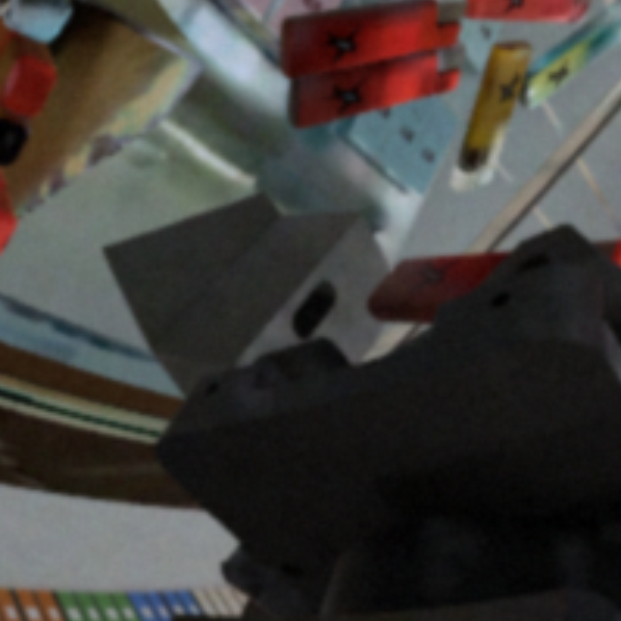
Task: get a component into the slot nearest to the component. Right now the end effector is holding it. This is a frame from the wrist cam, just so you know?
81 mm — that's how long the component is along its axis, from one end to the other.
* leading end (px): (391, 289)
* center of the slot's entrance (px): (314, 309)
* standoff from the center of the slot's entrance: 31 mm
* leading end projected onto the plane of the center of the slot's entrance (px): (314, 287)
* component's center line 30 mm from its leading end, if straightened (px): (477, 289)
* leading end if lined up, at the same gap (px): (391, 313)
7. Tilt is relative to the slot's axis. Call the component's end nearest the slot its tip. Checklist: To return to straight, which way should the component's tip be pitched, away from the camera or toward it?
The tip should be pitched 14° toward the camera.
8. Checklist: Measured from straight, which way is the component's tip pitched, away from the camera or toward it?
The tip is pitched 14° away from the camera.
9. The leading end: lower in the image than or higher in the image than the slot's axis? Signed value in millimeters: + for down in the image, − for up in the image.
-7
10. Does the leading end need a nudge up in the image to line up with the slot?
no
